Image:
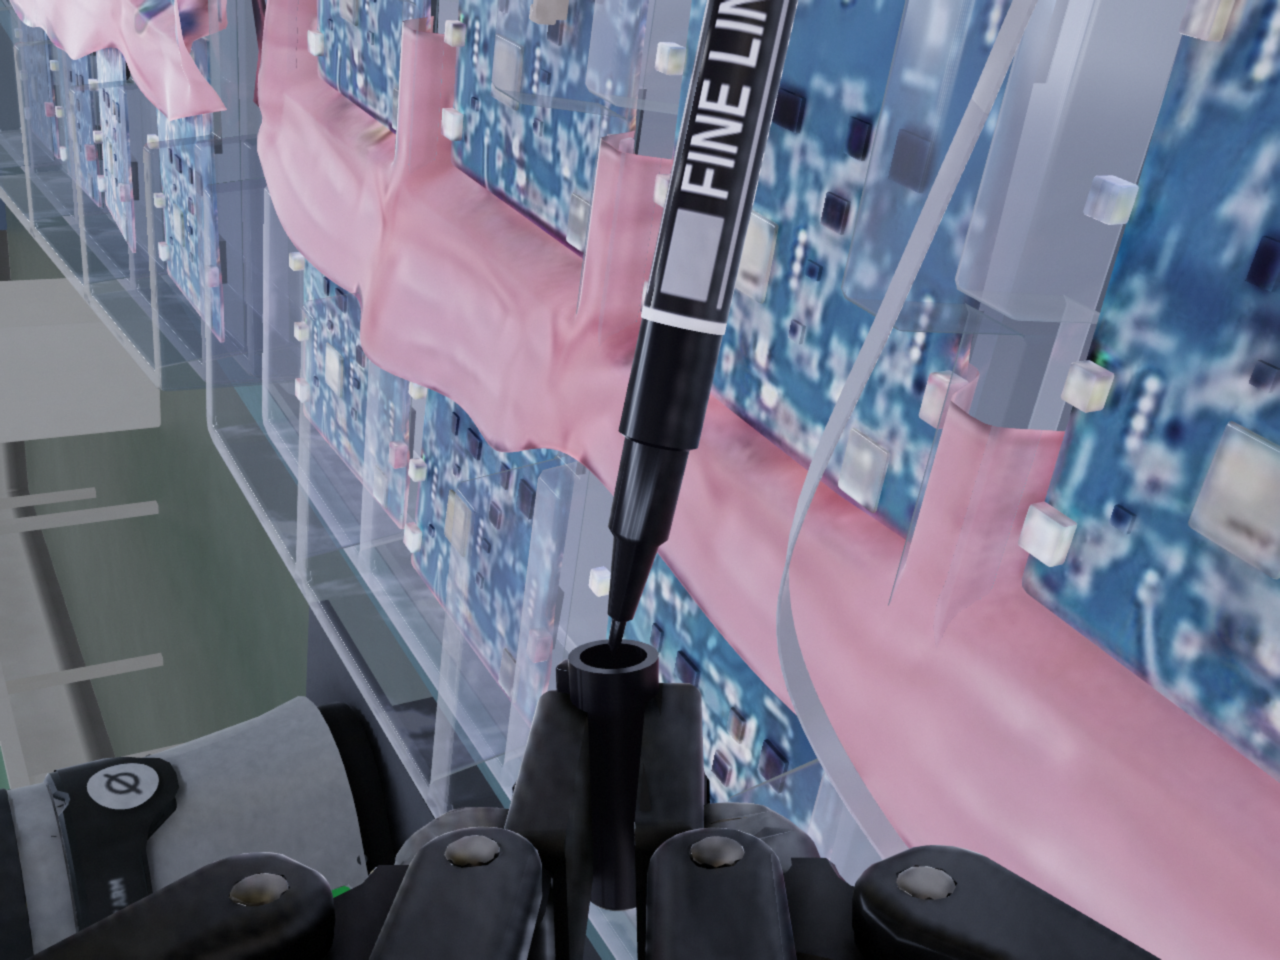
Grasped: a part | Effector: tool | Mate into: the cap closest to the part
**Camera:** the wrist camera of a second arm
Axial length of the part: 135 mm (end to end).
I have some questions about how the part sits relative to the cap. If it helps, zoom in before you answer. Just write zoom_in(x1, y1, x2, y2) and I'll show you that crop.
zoom_in(430, 390, 760, 720)
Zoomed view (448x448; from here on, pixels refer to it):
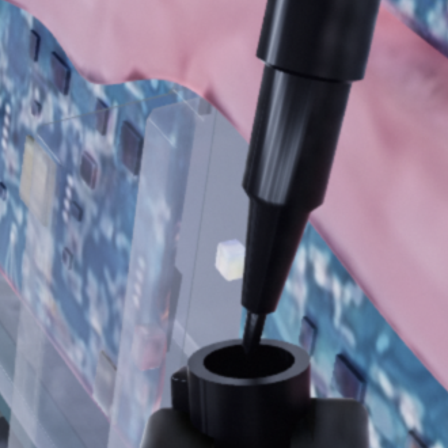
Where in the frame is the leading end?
(248, 354)
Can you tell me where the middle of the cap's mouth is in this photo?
(248, 361)
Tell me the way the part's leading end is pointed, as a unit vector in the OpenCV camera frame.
[-0.21, 0.96, 0.18]
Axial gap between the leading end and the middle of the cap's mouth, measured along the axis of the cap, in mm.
0.5 mm
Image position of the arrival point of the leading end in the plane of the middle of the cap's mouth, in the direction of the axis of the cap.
(248, 359)
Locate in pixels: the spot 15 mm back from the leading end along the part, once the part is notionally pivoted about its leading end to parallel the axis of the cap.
(243, 193)
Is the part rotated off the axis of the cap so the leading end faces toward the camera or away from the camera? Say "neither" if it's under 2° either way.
Toward
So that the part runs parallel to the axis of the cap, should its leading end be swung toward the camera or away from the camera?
Away
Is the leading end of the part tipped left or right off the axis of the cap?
Left
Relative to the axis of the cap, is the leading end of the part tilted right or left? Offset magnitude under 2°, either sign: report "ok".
Left
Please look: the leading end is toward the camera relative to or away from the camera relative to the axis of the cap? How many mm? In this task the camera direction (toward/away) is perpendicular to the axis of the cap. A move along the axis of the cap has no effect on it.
0.5 mm away
